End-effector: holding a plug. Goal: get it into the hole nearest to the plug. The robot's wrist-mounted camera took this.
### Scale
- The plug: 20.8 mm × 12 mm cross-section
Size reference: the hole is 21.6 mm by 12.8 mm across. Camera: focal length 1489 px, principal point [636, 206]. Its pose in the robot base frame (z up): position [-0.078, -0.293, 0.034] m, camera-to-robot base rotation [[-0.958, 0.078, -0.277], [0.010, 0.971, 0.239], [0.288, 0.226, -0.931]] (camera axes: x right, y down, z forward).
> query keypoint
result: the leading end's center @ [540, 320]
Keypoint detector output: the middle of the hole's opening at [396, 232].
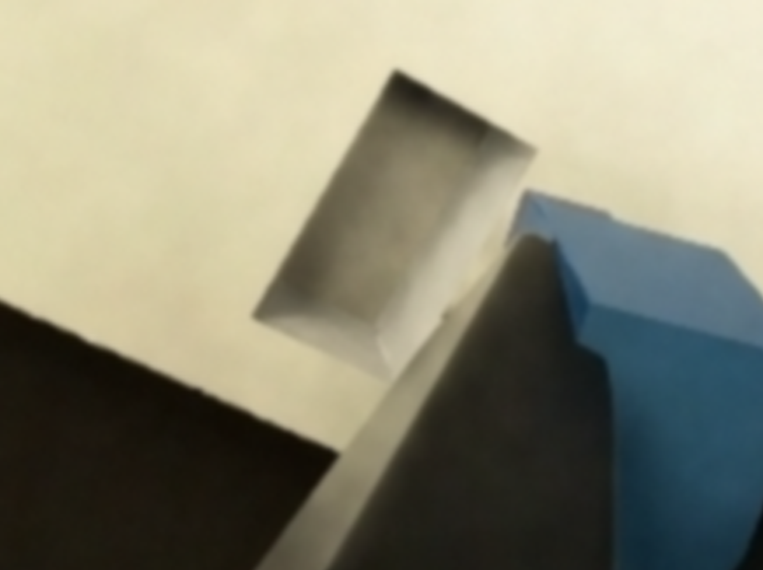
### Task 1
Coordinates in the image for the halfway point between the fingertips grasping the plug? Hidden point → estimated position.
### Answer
[594, 364]
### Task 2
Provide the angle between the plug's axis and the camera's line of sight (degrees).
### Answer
24
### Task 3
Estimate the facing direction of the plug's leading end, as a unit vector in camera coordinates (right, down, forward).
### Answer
[-0.23, -0.30, 0.93]
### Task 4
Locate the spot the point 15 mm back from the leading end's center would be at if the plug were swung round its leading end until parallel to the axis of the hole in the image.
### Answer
[602, 401]
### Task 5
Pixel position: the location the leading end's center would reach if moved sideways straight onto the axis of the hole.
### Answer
[440, 309]
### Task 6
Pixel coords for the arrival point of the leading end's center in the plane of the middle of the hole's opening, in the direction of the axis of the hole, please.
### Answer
[481, 243]
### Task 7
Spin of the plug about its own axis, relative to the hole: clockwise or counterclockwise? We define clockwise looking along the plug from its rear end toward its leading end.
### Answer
Counterclockwise
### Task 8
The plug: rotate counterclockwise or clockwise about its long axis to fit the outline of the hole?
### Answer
Clockwise
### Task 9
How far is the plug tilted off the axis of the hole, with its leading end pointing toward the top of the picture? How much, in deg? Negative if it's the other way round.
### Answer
4
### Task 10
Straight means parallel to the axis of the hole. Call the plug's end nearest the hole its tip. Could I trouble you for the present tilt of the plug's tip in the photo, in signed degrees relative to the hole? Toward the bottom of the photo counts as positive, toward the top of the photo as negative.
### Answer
-4°
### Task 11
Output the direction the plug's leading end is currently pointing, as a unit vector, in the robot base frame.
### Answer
[-0.06, -0.07, -1.00]
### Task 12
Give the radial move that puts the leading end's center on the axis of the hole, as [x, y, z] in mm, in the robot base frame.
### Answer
[6.4, -1.4, 0.0]
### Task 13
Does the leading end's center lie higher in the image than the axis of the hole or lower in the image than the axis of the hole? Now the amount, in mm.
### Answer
1.3 mm lower
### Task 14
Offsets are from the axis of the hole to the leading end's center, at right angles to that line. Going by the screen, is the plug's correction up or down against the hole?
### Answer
The correction is up on the screen.
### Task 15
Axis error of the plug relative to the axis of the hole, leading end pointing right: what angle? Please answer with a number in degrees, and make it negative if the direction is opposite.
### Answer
4
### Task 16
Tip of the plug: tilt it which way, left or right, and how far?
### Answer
4° to the left
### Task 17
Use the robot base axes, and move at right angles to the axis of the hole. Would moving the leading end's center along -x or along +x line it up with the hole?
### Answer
+x
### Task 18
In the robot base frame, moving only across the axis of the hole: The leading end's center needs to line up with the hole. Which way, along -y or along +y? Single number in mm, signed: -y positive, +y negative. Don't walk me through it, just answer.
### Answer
1.4
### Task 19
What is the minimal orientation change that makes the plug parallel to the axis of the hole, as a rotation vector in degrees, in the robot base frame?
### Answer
[4, -4, 0]
